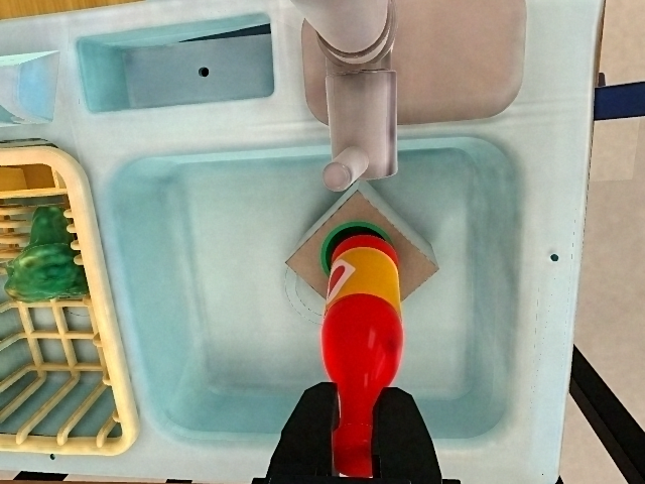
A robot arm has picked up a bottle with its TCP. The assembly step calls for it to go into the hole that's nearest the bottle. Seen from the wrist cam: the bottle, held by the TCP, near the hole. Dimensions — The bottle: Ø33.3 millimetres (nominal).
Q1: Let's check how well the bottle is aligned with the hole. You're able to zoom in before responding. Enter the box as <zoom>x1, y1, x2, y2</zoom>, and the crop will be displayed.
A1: <zoom>230, 140, 530, 440</zoom>
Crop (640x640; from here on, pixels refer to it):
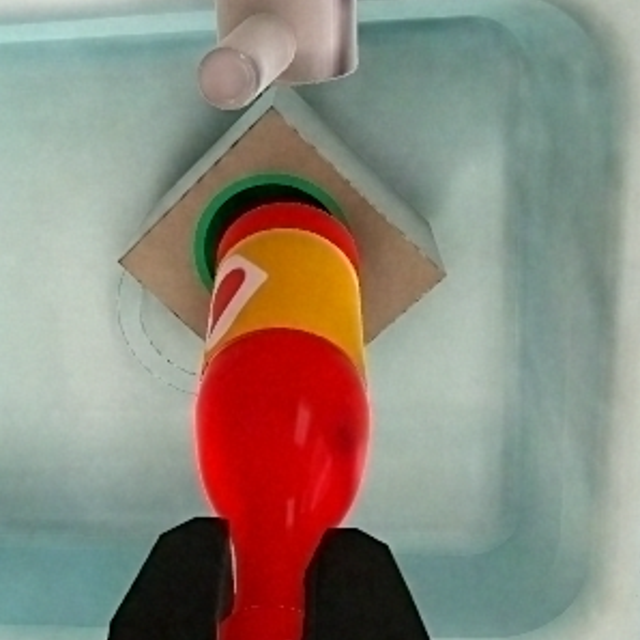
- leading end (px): (287, 259)
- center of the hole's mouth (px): (273, 251)
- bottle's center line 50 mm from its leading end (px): (282, 403)
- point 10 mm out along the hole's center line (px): (270, 265)
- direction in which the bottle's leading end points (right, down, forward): [0.10, -0.52, 0.85]
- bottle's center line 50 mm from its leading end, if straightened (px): (276, 348)
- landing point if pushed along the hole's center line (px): (287, 252)
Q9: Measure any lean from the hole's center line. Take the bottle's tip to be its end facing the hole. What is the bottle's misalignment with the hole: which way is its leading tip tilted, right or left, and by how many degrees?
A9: Left, 3 degrees
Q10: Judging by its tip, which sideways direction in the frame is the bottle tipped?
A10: Left
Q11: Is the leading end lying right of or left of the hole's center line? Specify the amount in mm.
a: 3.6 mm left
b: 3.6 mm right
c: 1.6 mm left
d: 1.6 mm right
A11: b
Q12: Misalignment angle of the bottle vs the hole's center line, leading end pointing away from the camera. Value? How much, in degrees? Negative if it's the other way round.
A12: -14
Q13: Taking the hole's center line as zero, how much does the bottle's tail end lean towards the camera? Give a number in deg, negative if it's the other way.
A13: -14
